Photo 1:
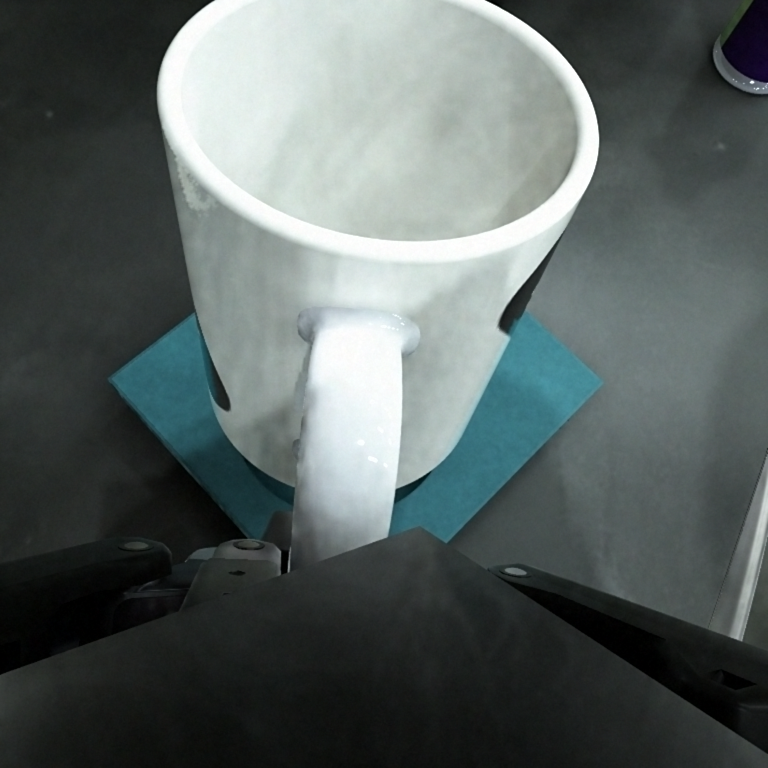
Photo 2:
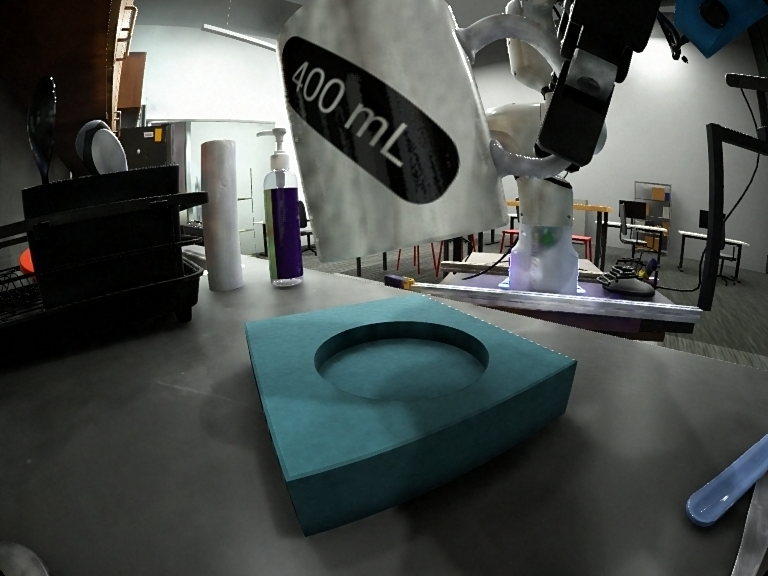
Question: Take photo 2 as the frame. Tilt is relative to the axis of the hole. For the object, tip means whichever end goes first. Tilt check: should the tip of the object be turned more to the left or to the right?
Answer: left
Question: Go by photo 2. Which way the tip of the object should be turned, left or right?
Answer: It should be turned to the left.
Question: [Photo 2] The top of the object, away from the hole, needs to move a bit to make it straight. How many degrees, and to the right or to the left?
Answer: 11° to the right
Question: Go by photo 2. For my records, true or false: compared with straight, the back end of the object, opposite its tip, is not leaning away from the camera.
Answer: False
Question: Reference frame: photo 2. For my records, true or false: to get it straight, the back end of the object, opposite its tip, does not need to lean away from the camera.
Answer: True
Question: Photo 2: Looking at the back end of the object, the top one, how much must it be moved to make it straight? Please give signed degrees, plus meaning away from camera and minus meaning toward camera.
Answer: -5°
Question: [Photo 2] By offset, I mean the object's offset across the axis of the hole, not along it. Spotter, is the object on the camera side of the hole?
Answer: Yes
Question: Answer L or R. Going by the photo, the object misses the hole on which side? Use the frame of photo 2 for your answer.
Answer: R
